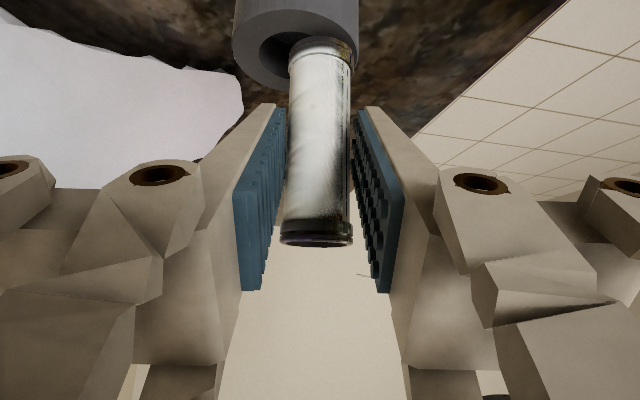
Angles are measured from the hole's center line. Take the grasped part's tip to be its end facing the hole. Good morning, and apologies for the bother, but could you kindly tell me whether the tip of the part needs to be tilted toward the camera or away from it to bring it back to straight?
Away
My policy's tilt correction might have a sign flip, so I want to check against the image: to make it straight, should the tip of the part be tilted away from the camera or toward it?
The tip should be tilted away from the camera.
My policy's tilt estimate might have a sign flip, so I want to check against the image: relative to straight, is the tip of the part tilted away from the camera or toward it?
The tip is tilted toward the camera.
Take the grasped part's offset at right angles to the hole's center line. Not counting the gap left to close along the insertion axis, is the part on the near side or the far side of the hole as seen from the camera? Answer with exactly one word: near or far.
near
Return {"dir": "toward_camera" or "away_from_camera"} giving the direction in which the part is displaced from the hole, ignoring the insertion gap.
{"dir": "toward_camera"}
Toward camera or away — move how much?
2 mm away from the camera.
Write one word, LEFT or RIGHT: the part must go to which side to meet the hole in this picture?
LEFT
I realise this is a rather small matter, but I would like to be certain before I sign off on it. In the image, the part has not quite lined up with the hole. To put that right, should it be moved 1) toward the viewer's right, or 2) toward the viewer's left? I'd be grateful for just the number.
2
